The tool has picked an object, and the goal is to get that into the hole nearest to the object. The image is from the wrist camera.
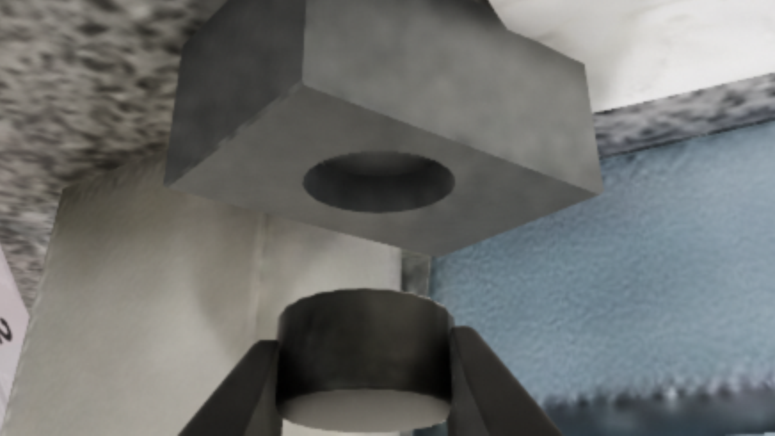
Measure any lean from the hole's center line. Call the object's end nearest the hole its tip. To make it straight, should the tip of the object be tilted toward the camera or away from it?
The tip should be tilted 5° toward the camera.

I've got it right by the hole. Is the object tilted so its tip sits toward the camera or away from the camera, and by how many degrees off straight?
Tip away from the camera, 5°

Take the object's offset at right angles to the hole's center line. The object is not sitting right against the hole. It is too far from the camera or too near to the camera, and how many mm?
Too near to the camera, by 16.6 mm.

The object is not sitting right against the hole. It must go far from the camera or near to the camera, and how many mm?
Far from the camera, by 16.6 mm.

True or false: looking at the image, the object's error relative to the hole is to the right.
False

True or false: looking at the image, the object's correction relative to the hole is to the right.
True

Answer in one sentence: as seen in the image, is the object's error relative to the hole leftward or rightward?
Its error is leftward.
